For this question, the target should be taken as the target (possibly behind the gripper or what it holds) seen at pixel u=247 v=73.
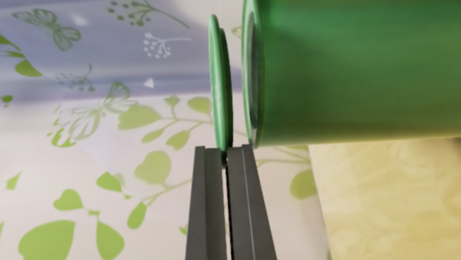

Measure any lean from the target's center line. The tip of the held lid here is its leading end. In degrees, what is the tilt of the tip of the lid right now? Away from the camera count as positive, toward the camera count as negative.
+5°

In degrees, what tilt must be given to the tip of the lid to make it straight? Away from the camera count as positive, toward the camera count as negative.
-5°

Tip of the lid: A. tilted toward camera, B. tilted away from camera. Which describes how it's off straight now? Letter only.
B

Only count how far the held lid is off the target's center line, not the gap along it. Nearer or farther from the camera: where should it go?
farther

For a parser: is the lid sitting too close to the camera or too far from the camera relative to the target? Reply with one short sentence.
It is too close to the camera.

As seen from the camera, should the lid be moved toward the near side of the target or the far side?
far

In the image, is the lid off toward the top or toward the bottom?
Bottom

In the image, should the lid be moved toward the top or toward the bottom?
Top

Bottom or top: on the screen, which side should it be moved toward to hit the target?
top
